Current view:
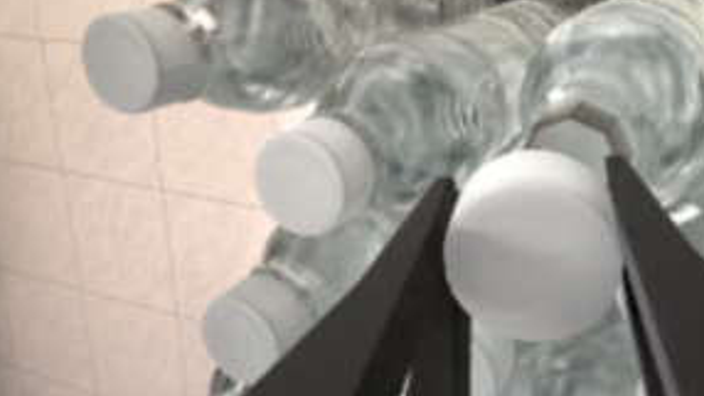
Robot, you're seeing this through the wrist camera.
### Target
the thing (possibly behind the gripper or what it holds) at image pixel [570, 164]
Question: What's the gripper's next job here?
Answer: Swing the grasped part's tail end 13° left, pivoting on its leading end. Shift the grasped part 1.6 mm up in the image. Then slide it straight on.
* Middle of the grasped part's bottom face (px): [535, 225]
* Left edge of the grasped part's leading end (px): [455, 220]
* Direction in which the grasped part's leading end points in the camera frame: [0.13, -0.27, 0.95]
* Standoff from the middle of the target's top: 27.7 mm
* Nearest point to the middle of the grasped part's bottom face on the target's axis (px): [534, 216]
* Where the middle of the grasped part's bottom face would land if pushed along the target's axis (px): [571, 172]
